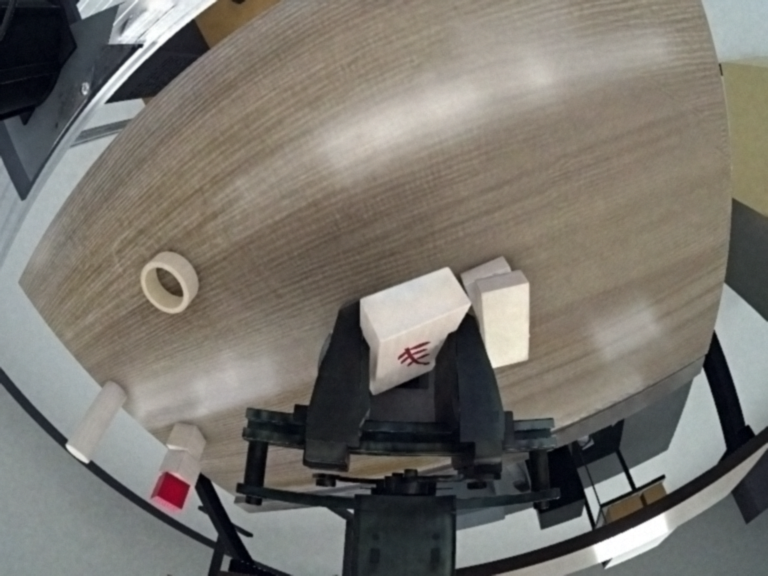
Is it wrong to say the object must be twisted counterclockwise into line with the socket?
Yes
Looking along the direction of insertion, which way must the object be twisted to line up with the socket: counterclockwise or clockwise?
clockwise
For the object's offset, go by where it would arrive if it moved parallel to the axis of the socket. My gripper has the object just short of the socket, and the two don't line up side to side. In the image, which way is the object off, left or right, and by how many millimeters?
Right, 2.0 mm
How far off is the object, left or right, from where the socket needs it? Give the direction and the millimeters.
2.0 mm right
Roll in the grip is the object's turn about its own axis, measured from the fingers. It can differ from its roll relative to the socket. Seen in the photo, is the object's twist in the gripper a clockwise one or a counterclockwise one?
It's a counterclockwise twist.
